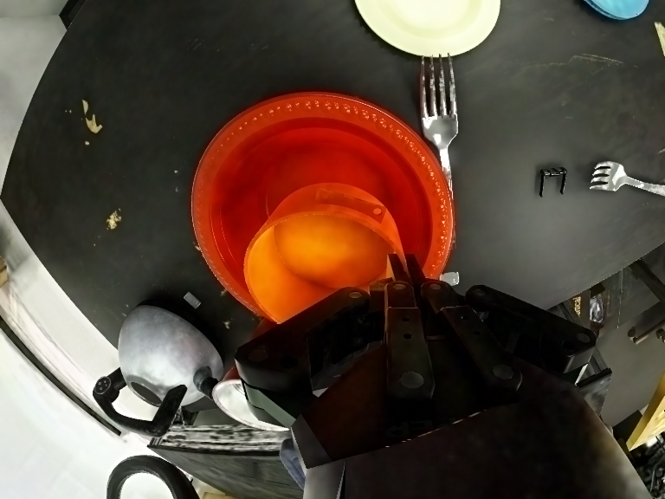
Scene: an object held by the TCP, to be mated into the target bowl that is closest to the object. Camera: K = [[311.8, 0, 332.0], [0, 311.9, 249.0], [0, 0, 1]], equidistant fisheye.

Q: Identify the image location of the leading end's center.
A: (333, 240)
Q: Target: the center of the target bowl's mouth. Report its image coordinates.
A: (312, 231)
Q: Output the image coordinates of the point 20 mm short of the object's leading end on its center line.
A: (329, 260)
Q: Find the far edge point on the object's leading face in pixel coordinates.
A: (318, 284)
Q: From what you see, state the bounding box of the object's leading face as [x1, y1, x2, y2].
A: [273, 182, 395, 286]
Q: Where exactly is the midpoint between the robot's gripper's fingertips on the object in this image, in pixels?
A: (399, 270)
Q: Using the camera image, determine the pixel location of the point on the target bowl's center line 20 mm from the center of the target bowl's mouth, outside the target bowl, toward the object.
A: (305, 247)
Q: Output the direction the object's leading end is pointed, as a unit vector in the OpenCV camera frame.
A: [0.11, -0.57, 0.81]
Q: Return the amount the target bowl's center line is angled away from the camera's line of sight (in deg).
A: 29
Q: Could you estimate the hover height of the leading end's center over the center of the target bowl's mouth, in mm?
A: 5.4
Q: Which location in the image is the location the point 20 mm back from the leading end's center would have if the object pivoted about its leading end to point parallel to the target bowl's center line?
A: (329, 257)
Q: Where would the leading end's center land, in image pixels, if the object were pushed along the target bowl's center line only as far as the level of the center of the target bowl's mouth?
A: (334, 236)
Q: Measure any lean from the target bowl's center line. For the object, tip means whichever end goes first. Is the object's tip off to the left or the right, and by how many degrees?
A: The left, 2°
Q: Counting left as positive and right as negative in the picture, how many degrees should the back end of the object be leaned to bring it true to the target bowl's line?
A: 2°
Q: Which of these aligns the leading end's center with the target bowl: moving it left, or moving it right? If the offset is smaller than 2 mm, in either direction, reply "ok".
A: Left
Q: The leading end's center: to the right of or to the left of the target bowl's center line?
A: Right
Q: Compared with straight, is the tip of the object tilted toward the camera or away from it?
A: The tip is tilted 4° toward the camera.
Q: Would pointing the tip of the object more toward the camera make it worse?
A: Yes
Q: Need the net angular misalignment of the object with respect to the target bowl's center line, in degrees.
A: 4
